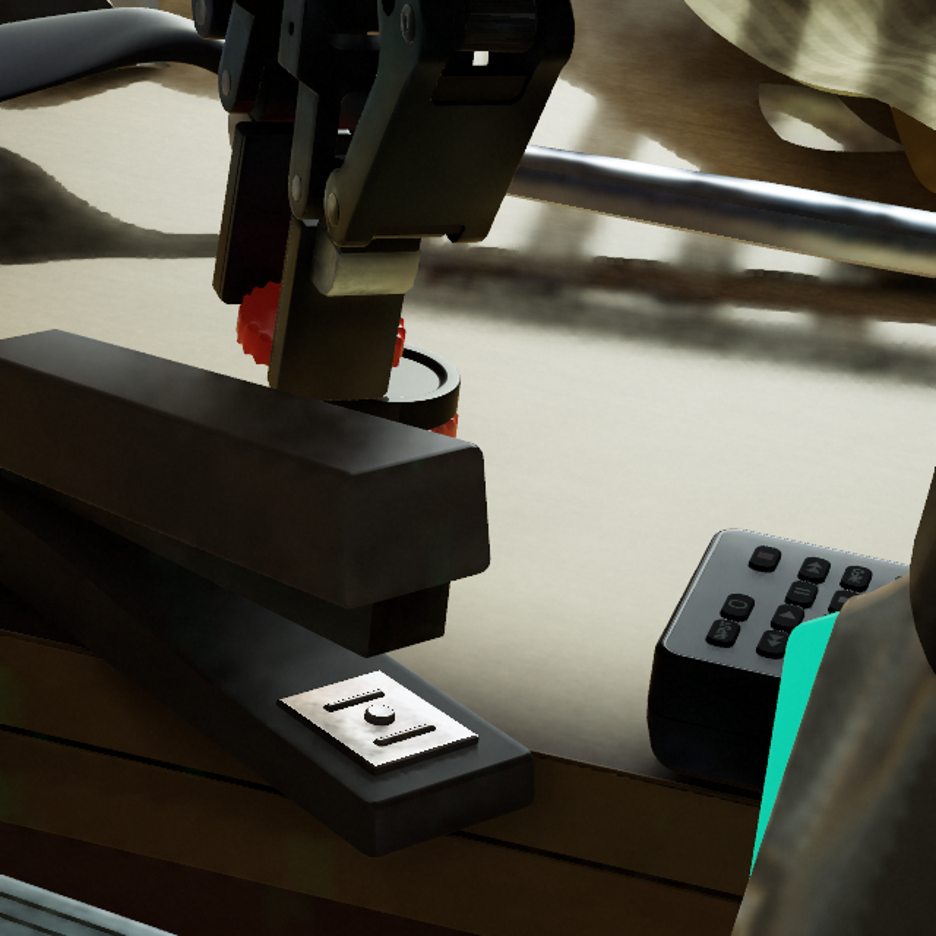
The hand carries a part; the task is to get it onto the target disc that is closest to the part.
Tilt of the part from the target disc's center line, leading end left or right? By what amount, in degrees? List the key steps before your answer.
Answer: Leading end at [318, 346]
10 mm back along its center line: [325, 299]
If it were straight, that would be at [323, 297]
The difference has a component of 2.4 px right
At about 5.29 px/mm, that's 2.4 / 5.29 = 0.5 mm
Its top leans asin(0.5 / 10) = 3° that way, so its leading end points left
Answer: left, 3 deg
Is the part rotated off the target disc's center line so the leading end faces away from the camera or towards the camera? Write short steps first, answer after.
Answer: If it were straight, the part would be seen about 68° from end-on
It's seen about 62° from end-on
Its top leans 68 - 62 = 6° towards the camera, so its leading end points away from the camera
Answer: away
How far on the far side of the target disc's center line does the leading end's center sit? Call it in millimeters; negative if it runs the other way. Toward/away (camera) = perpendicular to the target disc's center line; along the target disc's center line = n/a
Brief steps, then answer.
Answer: Leading end at [318, 346], target disc at [378, 369]
Gap along the axis ≈ 5.7 mm
Pushed straight on, it lands at [315, 373]
Its miss has a component of 10.8 px towards the camera
Scale that way ≈ 1.98 px/mm
Offset = 10.8 / 1.98 = 5.5 mm
Answer: -5.5
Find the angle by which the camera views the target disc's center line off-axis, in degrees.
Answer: 68 deg
